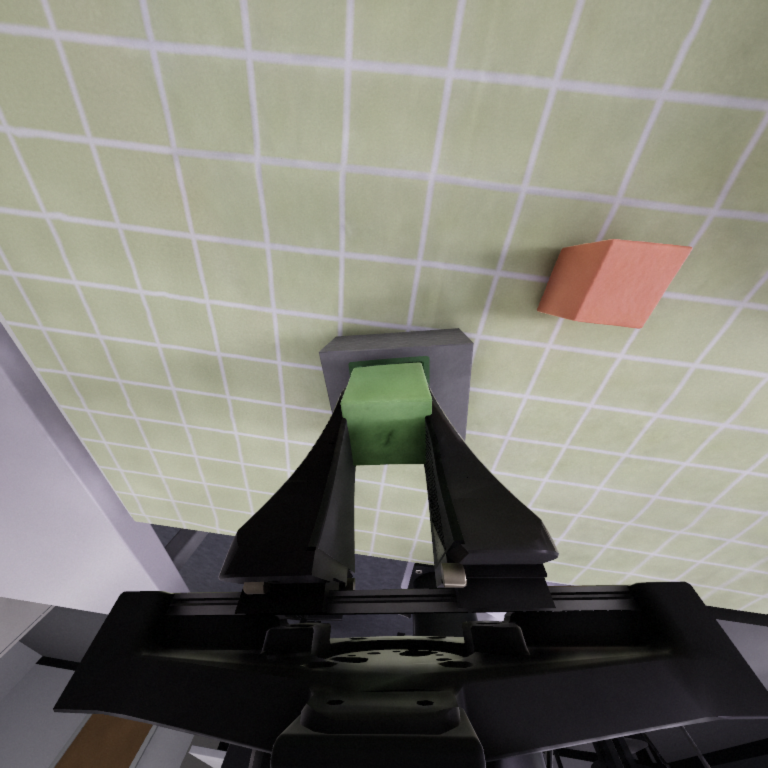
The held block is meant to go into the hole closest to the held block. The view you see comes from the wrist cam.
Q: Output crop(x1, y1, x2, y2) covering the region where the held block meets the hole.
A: crop(310, 310, 480, 480)
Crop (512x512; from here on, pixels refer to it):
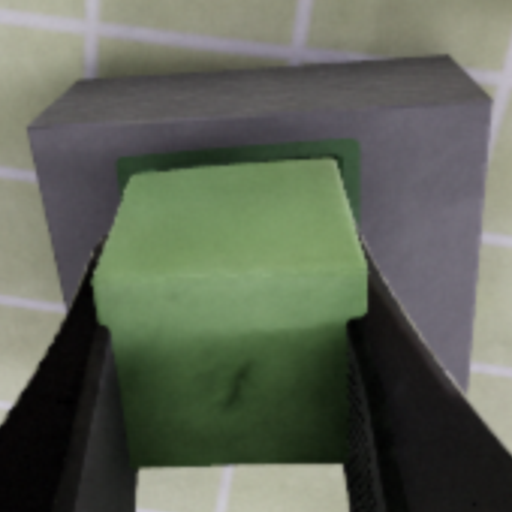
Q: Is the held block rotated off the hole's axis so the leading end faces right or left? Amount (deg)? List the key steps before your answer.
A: Leading end at [236, 254]
30 mm back along its center line: [235, 355]
If it were straight, that would be at [221, 356]
The difference has a component of 13.8 px right
At about 7.14 px/mm, that's 13.8 / 7.14 = 1.9 mm
Its tail end leans asin(1.9 / 30) = 4° that way, so its leading end points left
So: 4° left
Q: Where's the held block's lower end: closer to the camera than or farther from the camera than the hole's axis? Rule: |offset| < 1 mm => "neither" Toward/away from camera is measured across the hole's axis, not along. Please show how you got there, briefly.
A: Leading end at [236, 254], hole at [241, 253]
Gap along the axis ≈ 12.0 mm
Pushed straight in, it lands at [240, 225]
Its miss has a component of 28.5 px closer to the camera
Scale that way ≈ 4.5 px/mm
Offset = 28.5 / 4.5 = 6.3 mm
So: Closer
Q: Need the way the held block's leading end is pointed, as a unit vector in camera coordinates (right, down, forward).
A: [0.02, -0.43, 0.90]
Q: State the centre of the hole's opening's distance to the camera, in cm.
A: 13.7 cm
